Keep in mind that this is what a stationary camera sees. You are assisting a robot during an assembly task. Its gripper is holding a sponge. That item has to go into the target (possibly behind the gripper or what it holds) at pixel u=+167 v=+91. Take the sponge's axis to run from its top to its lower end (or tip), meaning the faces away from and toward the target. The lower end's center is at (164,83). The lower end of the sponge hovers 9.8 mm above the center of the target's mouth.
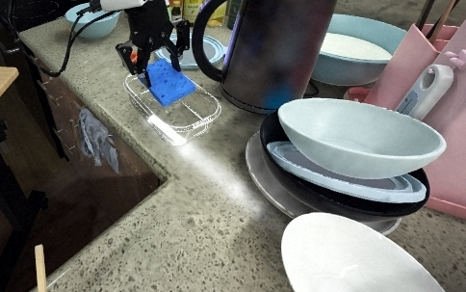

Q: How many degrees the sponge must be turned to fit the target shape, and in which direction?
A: 5° counterclockwise

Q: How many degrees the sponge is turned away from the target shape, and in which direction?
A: 5° clockwise

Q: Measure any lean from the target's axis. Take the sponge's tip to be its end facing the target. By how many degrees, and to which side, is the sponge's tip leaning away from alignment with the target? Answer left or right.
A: 11 degrees, right

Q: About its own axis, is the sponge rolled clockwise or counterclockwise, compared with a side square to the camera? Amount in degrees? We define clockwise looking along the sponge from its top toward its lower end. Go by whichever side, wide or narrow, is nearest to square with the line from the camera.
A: 23 deg counterclockwise

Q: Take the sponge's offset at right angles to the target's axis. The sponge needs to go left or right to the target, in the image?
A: Right

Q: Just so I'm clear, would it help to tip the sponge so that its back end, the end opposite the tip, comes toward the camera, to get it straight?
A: No

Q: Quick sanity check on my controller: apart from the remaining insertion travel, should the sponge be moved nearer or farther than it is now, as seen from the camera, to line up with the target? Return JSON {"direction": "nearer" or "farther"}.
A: {"direction": "nearer"}

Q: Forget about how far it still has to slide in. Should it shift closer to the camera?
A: Yes
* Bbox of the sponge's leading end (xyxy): [136, 62, 197, 108]
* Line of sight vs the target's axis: 51 deg
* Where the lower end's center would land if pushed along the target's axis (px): (164,86)
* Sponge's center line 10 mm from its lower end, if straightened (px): (164,79)
